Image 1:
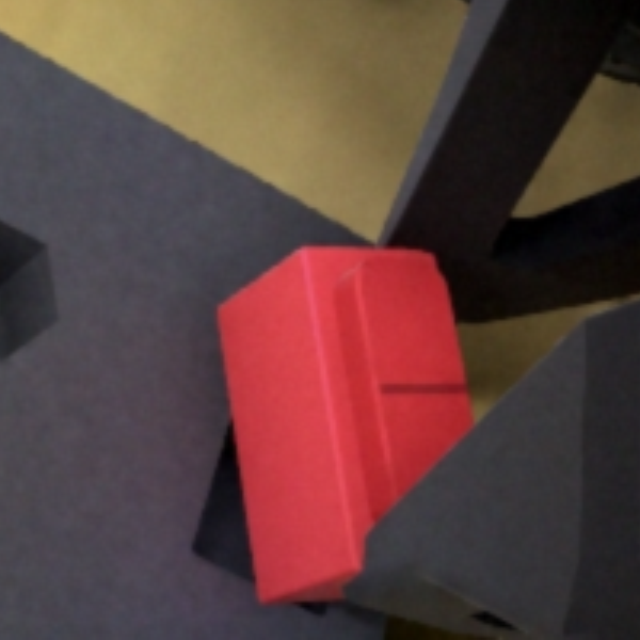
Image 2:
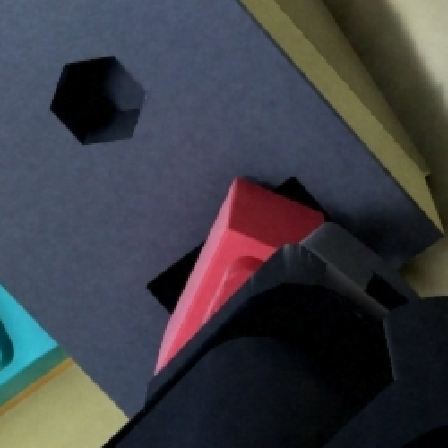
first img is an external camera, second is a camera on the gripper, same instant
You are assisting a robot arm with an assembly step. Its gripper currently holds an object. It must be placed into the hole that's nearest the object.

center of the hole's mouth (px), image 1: (297, 445)
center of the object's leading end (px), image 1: (301, 448)
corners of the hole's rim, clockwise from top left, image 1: (272, 284), (393, 350), (324, 619), (190, 551)
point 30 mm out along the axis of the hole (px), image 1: (464, 367)
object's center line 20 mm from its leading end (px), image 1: (401, 399)
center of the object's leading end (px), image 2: (242, 274)
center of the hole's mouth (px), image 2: (249, 266)
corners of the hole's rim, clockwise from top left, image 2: (144, 285), (293, 174), (357, 247), (207, 353)
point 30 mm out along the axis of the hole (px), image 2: (246, 369)
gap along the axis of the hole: 2.0 mm
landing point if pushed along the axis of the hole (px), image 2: (242, 268)
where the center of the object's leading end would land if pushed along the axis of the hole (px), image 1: (292, 453)
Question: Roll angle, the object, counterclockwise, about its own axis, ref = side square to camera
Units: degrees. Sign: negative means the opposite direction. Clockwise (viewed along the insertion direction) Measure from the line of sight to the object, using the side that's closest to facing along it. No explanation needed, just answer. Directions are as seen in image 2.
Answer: -16
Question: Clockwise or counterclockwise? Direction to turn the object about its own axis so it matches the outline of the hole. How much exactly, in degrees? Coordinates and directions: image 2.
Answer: clockwise, 27°
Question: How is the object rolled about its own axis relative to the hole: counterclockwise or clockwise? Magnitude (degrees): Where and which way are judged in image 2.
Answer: counterclockwise, 27°
